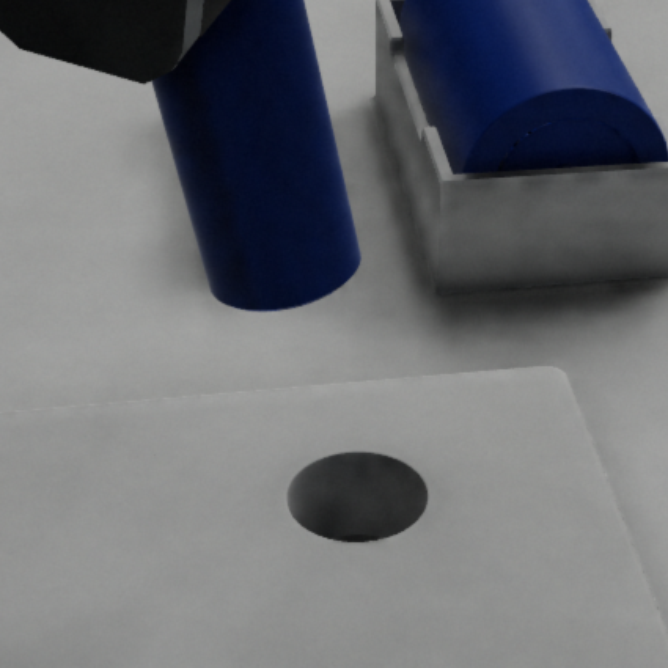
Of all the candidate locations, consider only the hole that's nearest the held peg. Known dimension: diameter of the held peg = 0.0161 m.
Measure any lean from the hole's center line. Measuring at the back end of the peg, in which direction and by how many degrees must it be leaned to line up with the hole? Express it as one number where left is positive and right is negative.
-11°
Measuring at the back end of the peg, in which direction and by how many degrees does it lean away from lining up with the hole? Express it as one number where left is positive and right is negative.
+11°
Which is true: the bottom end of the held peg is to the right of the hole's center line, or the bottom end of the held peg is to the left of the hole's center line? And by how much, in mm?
left, 7.5 mm
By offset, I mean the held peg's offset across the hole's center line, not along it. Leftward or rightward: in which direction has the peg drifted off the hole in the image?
Leftward
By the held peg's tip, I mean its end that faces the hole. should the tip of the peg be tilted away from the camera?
yes
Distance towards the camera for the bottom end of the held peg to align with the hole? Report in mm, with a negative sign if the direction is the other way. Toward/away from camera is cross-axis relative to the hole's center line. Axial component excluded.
-7.7
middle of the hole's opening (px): [357, 495]
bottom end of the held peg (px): [286, 273]
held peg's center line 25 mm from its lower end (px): [231, 54]
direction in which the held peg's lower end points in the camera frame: [0.13, 0.82, 0.55]
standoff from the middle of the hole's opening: 37.0 mm
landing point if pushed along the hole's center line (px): [294, 539]
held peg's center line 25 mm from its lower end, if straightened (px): [279, 57]
